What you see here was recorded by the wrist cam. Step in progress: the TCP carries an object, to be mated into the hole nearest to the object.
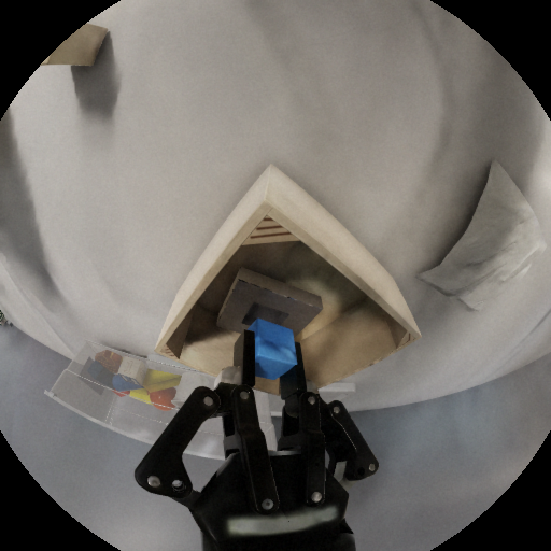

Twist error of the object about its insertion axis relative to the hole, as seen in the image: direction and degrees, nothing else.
clockwise 7°
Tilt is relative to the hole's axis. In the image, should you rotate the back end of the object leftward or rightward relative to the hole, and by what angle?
Leftward, 4°
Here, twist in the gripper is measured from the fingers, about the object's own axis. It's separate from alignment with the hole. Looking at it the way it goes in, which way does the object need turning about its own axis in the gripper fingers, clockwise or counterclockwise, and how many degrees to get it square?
7° counterclockwise
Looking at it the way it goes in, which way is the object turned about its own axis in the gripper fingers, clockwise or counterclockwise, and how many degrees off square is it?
7° clockwise
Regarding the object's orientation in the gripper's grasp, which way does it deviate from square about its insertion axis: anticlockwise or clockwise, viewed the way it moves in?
Clockwise
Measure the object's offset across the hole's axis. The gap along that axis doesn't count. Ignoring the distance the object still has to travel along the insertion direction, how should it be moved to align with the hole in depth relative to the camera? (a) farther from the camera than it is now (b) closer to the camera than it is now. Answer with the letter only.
a
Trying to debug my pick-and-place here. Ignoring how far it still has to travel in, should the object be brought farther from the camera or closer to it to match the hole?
Farther
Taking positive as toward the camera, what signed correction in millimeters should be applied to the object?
-5.1 mm
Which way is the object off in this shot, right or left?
It's off to the right.
